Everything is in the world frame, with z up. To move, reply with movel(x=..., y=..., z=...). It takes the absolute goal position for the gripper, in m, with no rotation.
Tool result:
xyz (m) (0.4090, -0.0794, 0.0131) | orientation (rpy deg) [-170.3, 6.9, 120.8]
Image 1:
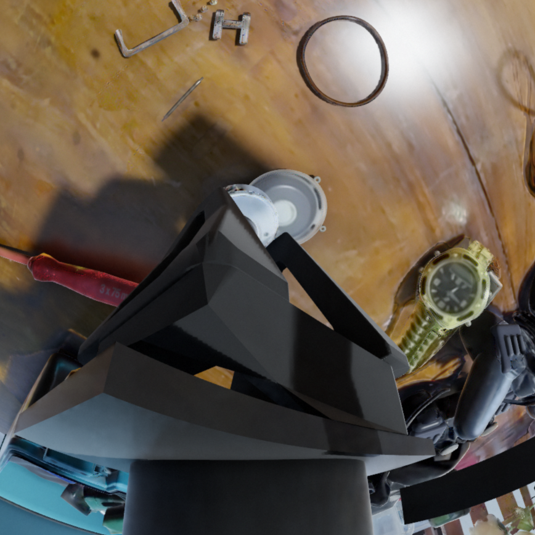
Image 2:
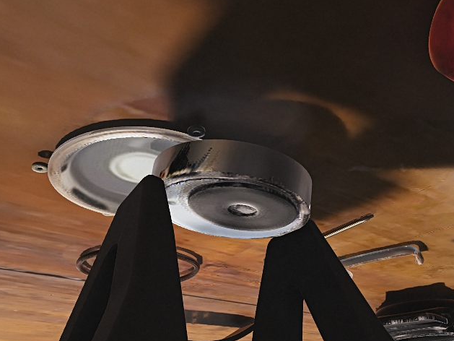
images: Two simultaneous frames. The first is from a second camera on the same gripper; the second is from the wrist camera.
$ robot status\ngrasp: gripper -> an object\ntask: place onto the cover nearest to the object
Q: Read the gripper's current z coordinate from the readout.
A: 0.0131 m

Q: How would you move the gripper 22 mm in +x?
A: movel(x=0.4310, y=-0.0794, z=0.0131)

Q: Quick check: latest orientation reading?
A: [-170.3, 6.9, 120.8]
